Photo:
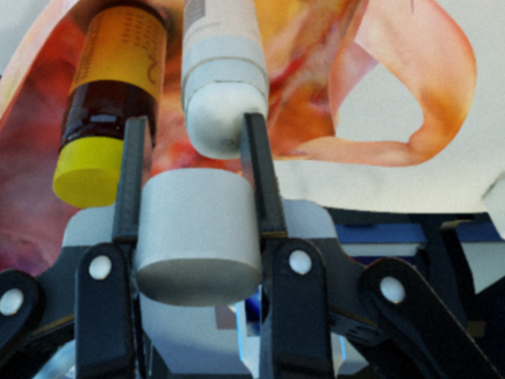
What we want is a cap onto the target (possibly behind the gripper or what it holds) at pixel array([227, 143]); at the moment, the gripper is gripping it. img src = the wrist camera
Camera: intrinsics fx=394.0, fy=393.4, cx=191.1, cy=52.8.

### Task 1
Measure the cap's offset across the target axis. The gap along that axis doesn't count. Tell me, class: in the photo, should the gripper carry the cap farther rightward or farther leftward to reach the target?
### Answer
It should carry it farther rightward.
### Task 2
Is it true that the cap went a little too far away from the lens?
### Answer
No
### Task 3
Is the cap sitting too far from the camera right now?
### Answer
No
